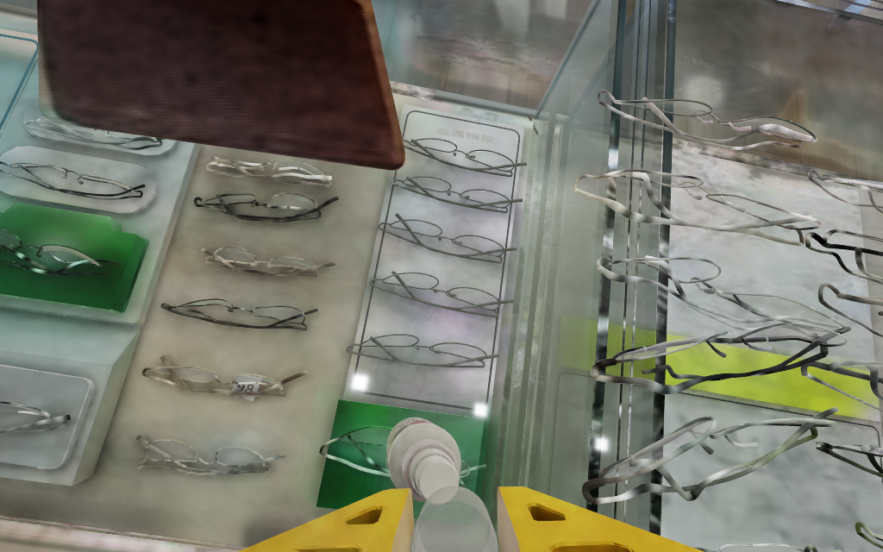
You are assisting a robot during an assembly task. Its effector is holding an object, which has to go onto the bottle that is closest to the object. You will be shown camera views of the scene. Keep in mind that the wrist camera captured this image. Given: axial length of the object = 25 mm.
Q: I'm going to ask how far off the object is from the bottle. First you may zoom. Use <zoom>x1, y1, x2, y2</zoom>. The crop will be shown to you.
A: <zoom>390, 392, 550, 552</zoom>
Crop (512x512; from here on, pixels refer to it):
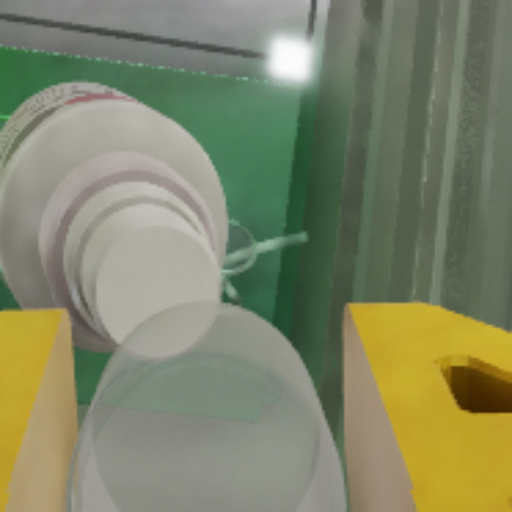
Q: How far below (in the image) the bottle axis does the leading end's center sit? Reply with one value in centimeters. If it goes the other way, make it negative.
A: 0.37
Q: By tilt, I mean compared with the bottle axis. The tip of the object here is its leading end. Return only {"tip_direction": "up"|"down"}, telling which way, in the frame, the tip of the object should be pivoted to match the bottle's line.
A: {"tip_direction": "up"}
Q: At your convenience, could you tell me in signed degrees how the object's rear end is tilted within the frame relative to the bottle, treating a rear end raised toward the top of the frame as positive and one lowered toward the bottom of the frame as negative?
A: +4°
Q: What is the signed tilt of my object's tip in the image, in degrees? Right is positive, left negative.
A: 8°
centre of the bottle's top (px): (156, 290)
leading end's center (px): (206, 425)
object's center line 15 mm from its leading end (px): (205, 468)
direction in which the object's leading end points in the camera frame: [0.03, 0.33, 0.94]
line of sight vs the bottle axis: 11°
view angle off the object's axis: 9°
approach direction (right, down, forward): [-0.11, 0.26, 0.96]
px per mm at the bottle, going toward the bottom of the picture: 11.5
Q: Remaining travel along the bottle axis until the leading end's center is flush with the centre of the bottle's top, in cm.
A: Can't tell exactly from nearly end-on: probably 2.30 to 4.00 cm. A look from the side would help.
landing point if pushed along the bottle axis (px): (157, 333)
